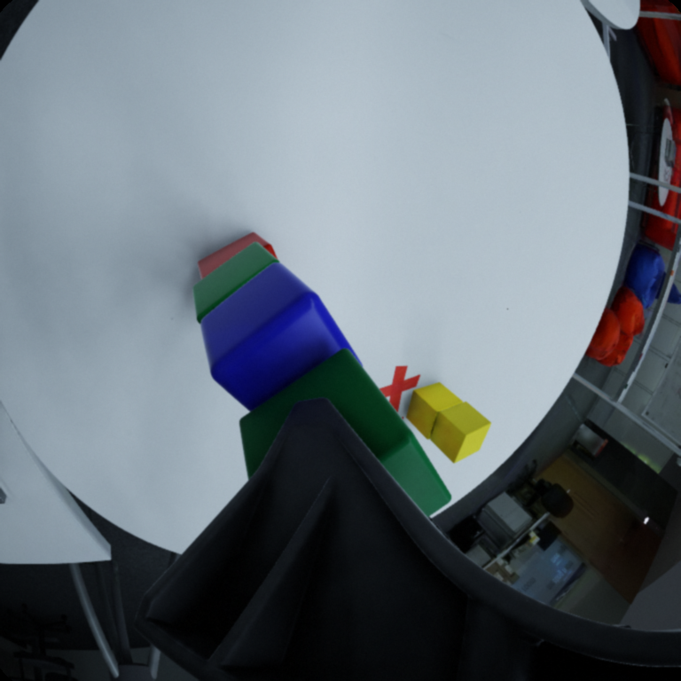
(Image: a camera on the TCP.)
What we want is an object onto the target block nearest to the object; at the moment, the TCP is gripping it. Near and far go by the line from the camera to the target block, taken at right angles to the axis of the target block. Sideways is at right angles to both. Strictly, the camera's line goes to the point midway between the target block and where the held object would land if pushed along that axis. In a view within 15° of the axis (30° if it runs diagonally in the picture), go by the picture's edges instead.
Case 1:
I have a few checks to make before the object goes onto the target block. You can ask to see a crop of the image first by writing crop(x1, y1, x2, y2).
crop(200, 290, 470, 560)
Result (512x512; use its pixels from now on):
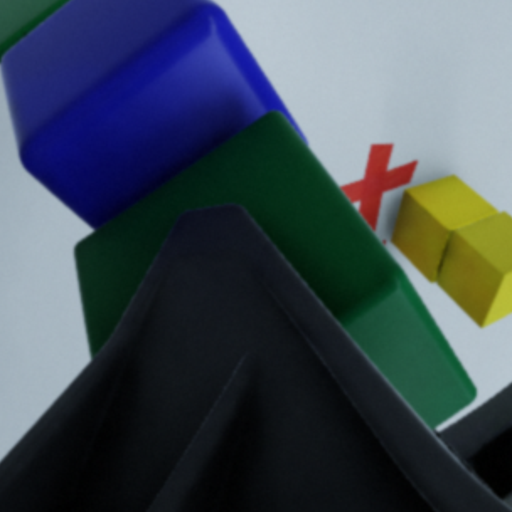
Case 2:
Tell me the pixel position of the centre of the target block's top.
(183, 163)
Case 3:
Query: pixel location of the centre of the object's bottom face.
(232, 247)
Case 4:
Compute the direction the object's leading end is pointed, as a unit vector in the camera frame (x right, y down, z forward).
[-0.32, -0.43, 0.84]
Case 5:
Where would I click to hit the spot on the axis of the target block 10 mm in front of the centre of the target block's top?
(201, 191)
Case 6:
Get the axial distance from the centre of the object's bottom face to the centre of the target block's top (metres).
0.0086
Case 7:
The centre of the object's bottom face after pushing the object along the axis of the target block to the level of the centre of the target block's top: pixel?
(216, 223)
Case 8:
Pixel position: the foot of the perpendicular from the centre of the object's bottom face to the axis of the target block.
(199, 186)
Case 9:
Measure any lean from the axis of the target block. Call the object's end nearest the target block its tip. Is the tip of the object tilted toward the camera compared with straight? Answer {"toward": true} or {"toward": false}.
{"toward": false}
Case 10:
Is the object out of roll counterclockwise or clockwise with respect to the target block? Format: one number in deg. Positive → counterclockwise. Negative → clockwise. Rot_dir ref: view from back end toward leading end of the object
0
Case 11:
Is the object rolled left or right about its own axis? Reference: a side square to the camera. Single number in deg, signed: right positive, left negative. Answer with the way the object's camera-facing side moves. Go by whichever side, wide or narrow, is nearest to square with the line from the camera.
-13
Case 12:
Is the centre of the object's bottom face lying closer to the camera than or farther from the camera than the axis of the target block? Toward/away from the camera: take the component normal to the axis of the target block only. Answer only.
farther
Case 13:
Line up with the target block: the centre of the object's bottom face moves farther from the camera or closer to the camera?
closer
